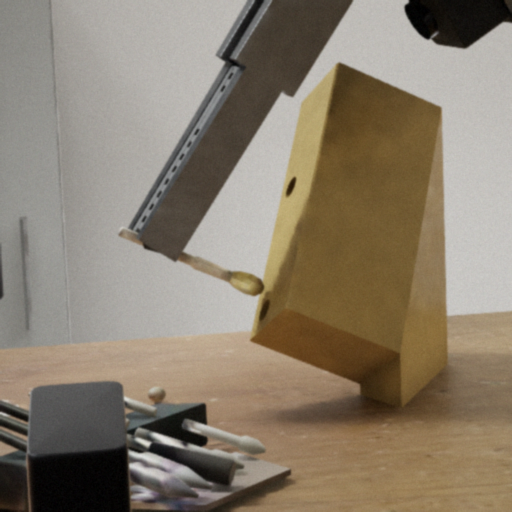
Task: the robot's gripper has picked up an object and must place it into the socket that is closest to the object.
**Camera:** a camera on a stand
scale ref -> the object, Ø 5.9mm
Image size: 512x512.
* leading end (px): (262, 289)
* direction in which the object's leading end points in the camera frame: [0.86, 0.36, 0.35]
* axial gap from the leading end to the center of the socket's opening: 1.4 mm
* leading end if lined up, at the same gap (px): (259, 308)
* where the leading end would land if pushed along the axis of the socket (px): (266, 291)

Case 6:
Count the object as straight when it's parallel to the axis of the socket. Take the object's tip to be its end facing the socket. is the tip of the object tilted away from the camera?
yes

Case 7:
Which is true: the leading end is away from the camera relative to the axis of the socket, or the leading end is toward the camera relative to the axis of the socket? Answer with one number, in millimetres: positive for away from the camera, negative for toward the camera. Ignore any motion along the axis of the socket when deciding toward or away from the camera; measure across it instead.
+4.5

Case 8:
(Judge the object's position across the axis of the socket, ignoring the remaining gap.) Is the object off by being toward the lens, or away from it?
Away from the lens, 4.5 mm.

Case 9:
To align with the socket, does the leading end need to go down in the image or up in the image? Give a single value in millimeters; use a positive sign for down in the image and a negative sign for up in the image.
+5.1

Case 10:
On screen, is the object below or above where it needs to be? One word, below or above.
above
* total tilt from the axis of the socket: 5°
